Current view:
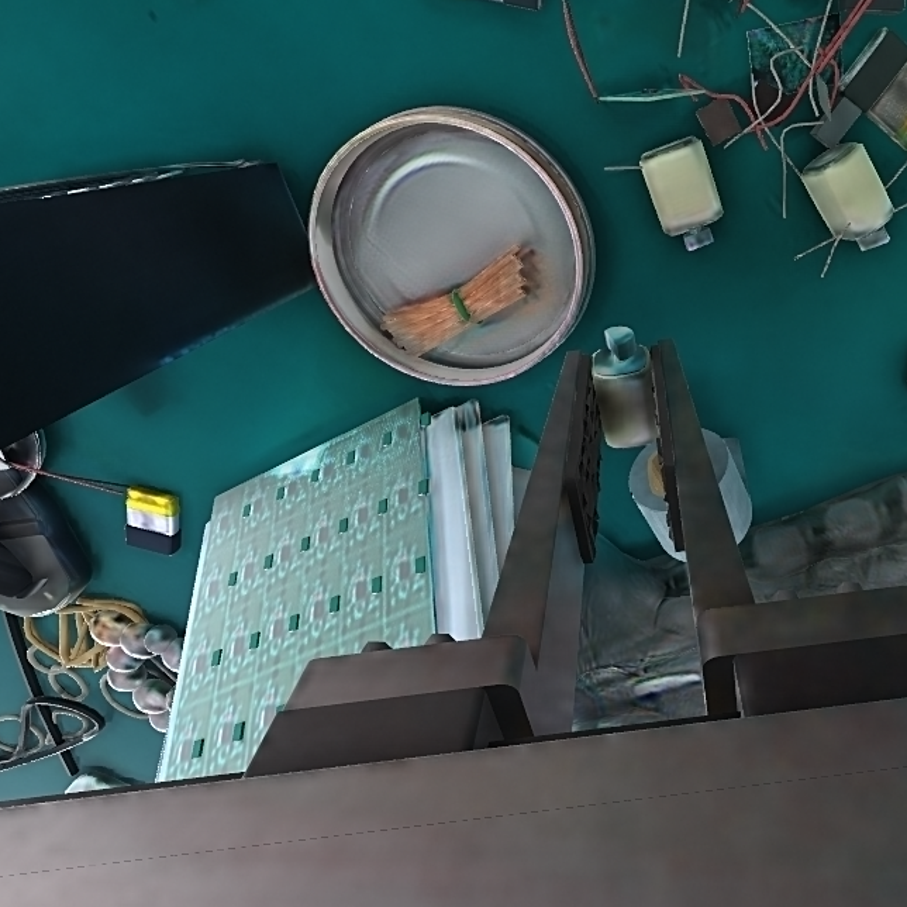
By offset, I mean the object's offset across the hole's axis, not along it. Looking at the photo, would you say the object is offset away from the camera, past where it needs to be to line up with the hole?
No

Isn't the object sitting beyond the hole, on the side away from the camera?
No

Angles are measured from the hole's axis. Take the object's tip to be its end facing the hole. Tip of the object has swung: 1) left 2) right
1

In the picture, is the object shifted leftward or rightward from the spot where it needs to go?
It's shifted leftward.
